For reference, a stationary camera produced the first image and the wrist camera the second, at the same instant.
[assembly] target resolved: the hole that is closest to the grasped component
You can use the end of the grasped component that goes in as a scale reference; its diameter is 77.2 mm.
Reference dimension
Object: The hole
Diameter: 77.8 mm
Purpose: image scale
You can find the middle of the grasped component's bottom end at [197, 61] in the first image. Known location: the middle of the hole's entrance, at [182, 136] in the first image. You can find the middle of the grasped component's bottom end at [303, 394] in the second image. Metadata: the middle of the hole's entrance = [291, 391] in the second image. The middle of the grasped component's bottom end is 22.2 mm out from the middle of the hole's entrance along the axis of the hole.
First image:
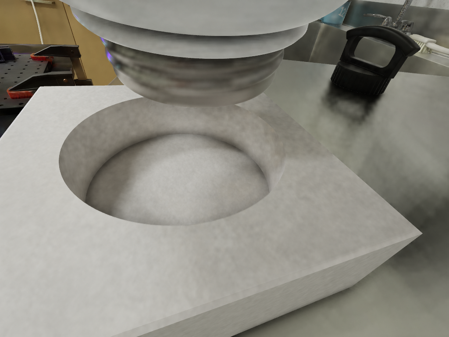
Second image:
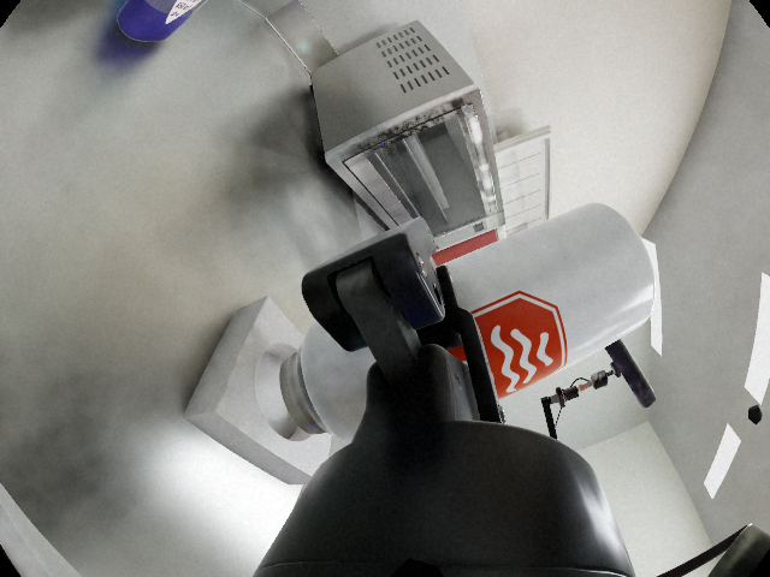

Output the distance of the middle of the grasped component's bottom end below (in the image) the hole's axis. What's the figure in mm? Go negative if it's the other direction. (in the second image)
4.5
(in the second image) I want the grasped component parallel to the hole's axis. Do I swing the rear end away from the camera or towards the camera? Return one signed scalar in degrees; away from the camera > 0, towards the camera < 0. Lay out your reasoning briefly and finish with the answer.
If it were straight, the grasped component would be seen about 53° from end-on
It's seen about 63° from end-on
Its rear end leans 63 - 53 = 10° away from the camera, so its leading end points towards the camera
Answer: -10
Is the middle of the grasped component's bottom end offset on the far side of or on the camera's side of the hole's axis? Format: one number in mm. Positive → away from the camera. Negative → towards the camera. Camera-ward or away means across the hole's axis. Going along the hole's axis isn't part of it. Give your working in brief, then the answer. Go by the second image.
The second image: leading end at [303, 394], hole at [291, 391]
The first image: leading end at [197, 61], hole at [182, 136]
Let g be the gap along the axis, d the offset away from the second image's camera, and s the offset downward in the second image
s ≈ 4.5 mm
In the second image it looks 7.2 mm out along the axis: 0.78 g + 0.63 d - 0.01 s = 7.2
In the first image it looks 27.0 mm out along the axis: 0.84 g - 0.43 d + 0.33 s = 27.0
Solving: g = 22.2 mm, d = -16.0 mm
Answer: -16.0
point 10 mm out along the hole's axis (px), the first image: [182, 111]
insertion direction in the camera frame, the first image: [-0.10, 0.75, 0.66]
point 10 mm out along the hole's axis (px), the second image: [301, 388]
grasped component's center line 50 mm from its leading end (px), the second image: [369, 372]
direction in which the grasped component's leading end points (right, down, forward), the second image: [-0.91, 0.39, 0.12]
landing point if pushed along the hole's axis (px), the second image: [280, 400]
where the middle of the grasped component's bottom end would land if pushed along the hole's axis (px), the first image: [196, 116]
